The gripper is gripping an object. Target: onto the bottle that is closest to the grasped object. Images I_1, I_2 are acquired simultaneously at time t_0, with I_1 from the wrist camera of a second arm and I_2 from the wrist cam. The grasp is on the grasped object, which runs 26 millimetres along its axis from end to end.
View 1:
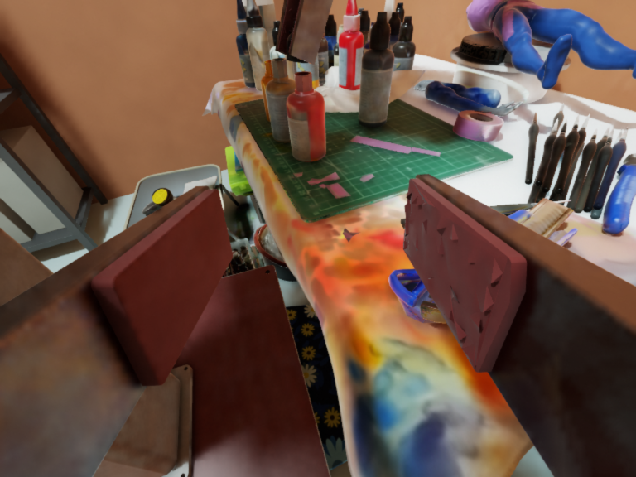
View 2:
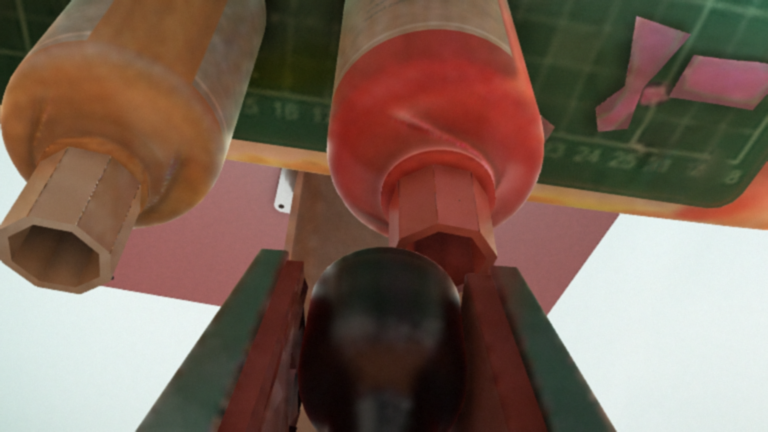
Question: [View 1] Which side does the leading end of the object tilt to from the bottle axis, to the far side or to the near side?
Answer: near side
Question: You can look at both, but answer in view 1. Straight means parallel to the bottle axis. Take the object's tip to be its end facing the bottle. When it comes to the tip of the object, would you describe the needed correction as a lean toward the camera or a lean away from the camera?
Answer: Away
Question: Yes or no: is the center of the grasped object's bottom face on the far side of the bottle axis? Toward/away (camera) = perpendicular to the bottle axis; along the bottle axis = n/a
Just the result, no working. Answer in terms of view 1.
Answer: yes
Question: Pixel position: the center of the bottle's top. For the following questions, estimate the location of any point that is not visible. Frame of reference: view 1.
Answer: (303, 73)
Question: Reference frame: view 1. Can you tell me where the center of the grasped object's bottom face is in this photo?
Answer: (297, 61)
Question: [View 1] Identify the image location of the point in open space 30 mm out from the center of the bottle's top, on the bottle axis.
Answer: (299, 29)
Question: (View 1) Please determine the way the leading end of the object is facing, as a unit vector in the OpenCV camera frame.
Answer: [-0.13, 0.79, 0.60]
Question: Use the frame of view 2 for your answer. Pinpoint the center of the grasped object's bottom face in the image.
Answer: (385, 307)
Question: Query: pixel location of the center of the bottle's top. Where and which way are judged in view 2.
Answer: (442, 262)
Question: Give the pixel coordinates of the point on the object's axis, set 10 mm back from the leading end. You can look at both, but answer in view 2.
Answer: (383, 362)
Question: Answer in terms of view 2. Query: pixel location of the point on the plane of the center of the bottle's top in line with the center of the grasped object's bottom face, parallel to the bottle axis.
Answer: (385, 262)
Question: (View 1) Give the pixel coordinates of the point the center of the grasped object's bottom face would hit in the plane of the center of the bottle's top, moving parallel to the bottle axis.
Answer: (298, 71)
